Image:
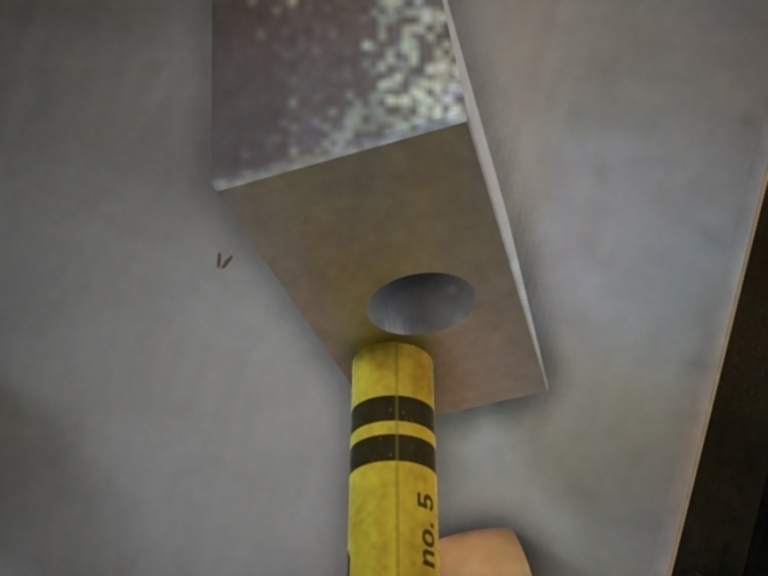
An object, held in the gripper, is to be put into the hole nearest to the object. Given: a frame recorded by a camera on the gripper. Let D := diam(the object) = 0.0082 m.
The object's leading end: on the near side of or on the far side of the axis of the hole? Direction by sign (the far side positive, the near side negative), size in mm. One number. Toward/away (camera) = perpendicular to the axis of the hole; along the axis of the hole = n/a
8.8

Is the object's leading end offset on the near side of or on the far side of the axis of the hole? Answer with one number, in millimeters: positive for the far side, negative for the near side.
8.8

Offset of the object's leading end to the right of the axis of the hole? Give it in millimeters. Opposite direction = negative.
-3.6

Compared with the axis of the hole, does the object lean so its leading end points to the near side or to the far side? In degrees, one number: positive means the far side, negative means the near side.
1

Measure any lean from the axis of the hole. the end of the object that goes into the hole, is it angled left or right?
right

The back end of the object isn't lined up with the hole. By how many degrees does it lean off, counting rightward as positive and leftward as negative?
-6°

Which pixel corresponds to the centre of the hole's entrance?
(421, 305)

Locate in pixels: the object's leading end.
(392, 361)

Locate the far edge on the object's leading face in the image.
(395, 380)

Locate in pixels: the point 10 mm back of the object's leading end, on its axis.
(392, 451)

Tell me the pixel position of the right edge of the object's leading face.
(432, 359)

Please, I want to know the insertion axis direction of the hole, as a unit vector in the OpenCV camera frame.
[-0.11, -0.82, 0.57]

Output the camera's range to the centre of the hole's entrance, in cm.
8.5 cm

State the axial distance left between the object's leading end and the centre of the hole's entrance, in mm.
0.5

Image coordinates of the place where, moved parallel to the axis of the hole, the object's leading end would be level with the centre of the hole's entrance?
(392, 356)

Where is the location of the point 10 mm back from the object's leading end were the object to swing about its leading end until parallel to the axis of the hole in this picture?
(404, 451)
